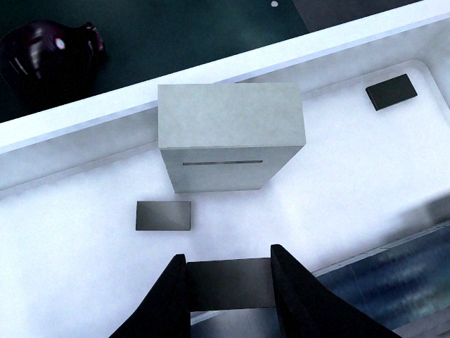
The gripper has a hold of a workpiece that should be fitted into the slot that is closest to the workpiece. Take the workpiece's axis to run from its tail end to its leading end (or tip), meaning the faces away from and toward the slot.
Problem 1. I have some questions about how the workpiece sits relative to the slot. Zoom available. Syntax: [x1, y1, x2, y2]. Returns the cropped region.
[80, 98, 320, 338]
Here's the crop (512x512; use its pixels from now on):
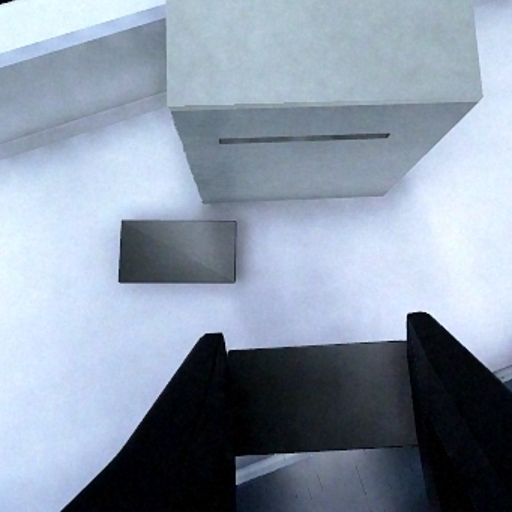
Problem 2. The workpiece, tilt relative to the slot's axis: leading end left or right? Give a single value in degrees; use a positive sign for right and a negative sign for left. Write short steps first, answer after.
Leading end at [319, 344]
10 mm back along its center line: [323, 413]
If it were straight, that would be at [322, 413]
The difference has a component of 0.0 px right
At about 6.66 px/mm, that's 0.0 / 6.66 = 0.0 mm
Its tail end leans asin(0.0 / 10) = 0° that way
So: 0
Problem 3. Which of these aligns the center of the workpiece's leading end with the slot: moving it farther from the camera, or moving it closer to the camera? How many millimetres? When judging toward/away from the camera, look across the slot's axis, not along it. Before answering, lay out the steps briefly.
Leading end at [319, 344], slot at [304, 138]
Gap along the axis ≈ 34.2 mm
Pushed straight in, it lands at [307, 129]
Its miss has a component of 9.1 px closer to the camera
Scale that way ≈ 1.47 px/mm
Offset = 9.1 / 1.47 = 6.2 mm
So: farther, 6.2 mm
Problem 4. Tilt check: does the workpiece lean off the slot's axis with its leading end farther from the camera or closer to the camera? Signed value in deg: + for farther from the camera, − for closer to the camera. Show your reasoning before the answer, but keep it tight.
Leading end at [319, 344]
10 mm back along its center line: [323, 413]
If it were straight, that would be at [322, 413]
The difference has a component of 0.1 px closer to the camera
At about 0.75 px/mm, that's 0.1 / 0.75 = 0.1 mm
Its tail end leans asin(0.1 / 10) = 1° that way, so its leading end points farther from the camera
So: 1
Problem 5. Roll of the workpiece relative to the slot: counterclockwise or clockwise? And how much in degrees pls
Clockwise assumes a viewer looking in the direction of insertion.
counterclockwise, 5 degrees
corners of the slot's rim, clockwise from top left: [218, 138], [391, 132], [387, 138], [219, 144]
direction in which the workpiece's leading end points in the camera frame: [-0.06, -0.97, 0.24]
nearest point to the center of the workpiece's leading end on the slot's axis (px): [316, 344]
